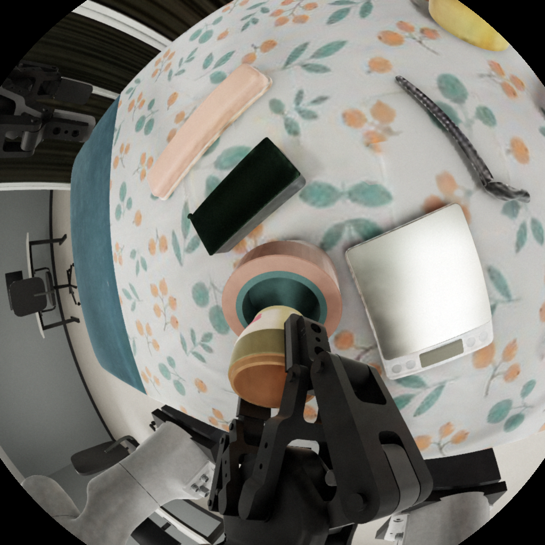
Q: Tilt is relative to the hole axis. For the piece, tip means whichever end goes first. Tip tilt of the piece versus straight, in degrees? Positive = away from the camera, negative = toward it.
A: -2°
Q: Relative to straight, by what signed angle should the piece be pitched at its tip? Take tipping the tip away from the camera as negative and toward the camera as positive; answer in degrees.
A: -2°
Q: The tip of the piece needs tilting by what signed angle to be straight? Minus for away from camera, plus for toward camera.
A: -2°
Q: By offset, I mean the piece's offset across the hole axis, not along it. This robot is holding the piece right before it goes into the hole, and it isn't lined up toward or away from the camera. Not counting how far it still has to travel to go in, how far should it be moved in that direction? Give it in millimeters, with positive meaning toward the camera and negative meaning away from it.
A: +10.5 mm
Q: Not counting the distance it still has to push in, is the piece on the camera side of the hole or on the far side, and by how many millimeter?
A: On the far side, 10.5 mm.
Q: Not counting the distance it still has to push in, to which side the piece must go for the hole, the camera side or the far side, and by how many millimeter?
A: To the camera side, 10.5 mm.
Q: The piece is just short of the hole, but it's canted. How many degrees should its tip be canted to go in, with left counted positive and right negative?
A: -2°
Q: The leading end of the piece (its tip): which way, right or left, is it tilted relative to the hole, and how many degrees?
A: Left, 2°
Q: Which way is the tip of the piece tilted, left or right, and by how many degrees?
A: Left, 2 degrees
